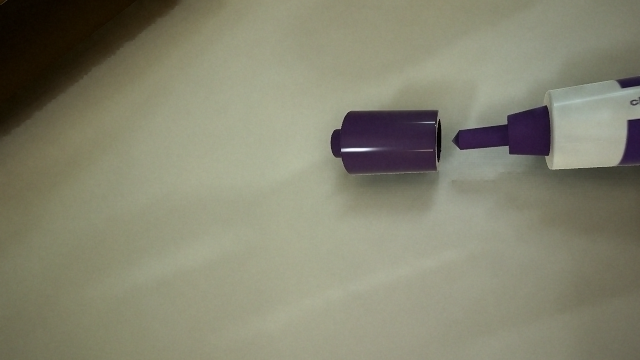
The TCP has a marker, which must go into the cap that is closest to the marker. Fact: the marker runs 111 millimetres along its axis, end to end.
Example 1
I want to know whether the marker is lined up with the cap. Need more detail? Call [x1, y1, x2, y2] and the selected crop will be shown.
[400, 10, 640, 250]
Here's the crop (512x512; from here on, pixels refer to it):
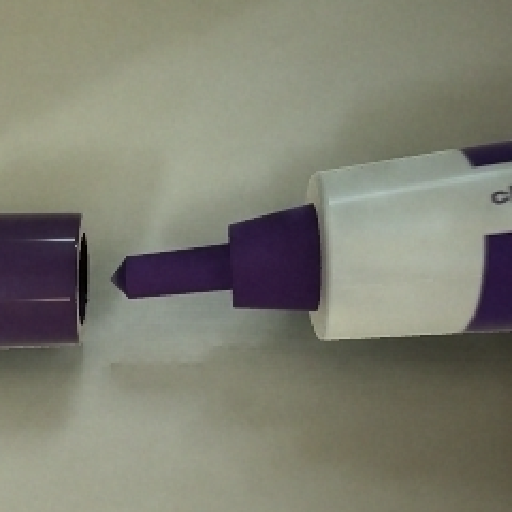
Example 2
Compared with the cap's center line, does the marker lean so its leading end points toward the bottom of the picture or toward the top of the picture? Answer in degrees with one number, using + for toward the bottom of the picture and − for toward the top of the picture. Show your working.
Leading end at (109, 279)
30 mm back along its center line: (466, 241)
If it were straight, that would be at (455, 270)
The difference has a component of 28.4 px toward the top of the picture
At about 10.9 px/mm, that's 28.4 / 10.9 = 2.6 mm
Its back end leans asin(2.6 / 30) = 5° that way, so its leading end points toward the bottom of the picture
Answer: 5
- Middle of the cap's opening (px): (83, 279)
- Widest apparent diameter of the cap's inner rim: 93 px
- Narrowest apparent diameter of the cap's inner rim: 10 px
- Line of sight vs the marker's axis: 82°
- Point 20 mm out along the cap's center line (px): (287, 273)
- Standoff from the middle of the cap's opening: 2.9 mm
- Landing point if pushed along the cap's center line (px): (83, 280)
